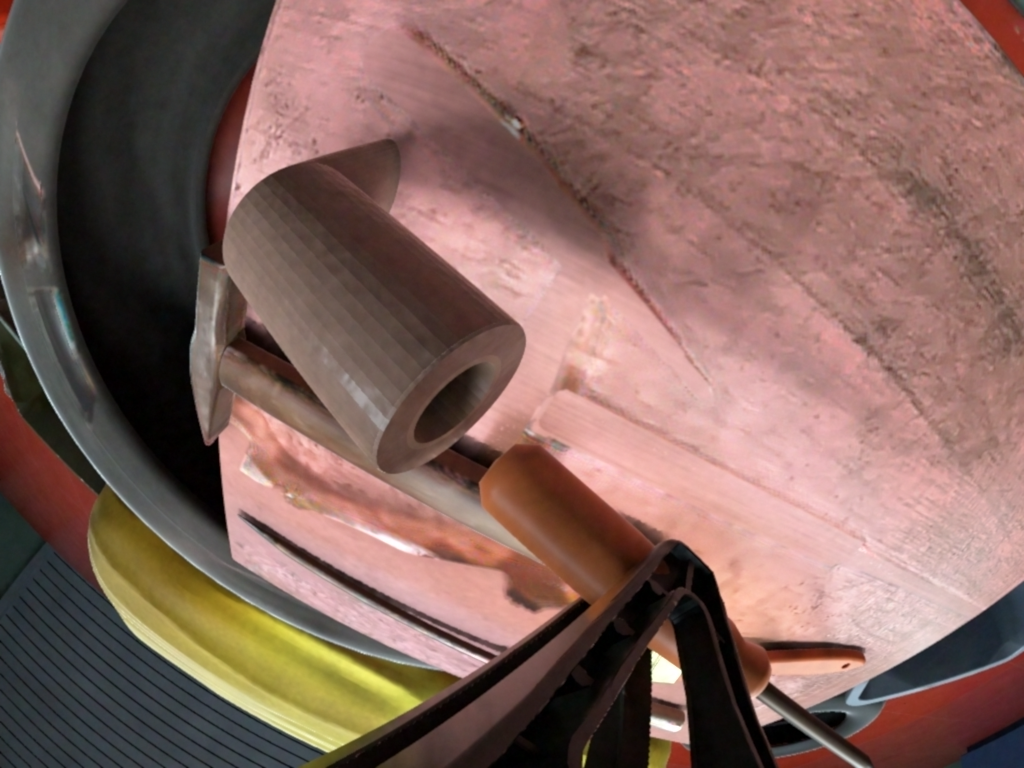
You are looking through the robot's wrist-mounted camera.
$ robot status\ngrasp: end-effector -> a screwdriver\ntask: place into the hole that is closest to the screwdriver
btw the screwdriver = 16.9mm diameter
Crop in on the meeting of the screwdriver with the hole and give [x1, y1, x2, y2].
[380, 310, 710, 640]
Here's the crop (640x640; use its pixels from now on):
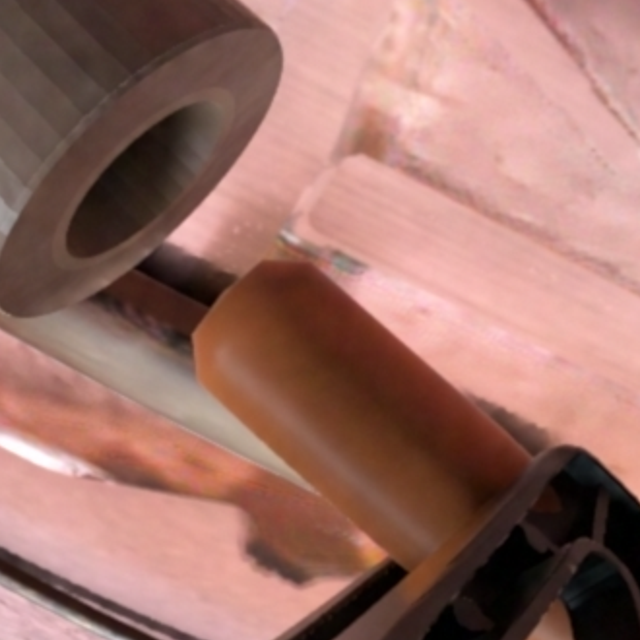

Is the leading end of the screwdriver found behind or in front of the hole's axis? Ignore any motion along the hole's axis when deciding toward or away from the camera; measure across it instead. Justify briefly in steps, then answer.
Leading end at (222, 293), hole at (147, 182)
Gap along the axis ≈ 9.0 mm
Pushed straight in, it lands at (159, 229)
Its miss has a component of 42.6 px away from the viewer
Scale that way ≈ 3.39 px/mm
Offset = 42.6 / 3.39 = 12.6 mm
So: Behind

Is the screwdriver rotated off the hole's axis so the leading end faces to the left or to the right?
Left

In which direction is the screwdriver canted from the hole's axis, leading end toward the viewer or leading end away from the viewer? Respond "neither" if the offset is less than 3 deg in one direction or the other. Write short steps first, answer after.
If it were straight, the screwdriver would be seen about 78° from end-on
It's seen about 91° from end-on
Its rear end leans 91 - 78 = 13° away from the viewer, so its leading end points toward the viewer
So: Toward

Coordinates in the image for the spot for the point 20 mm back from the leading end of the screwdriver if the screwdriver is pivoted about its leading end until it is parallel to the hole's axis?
(372, 439)
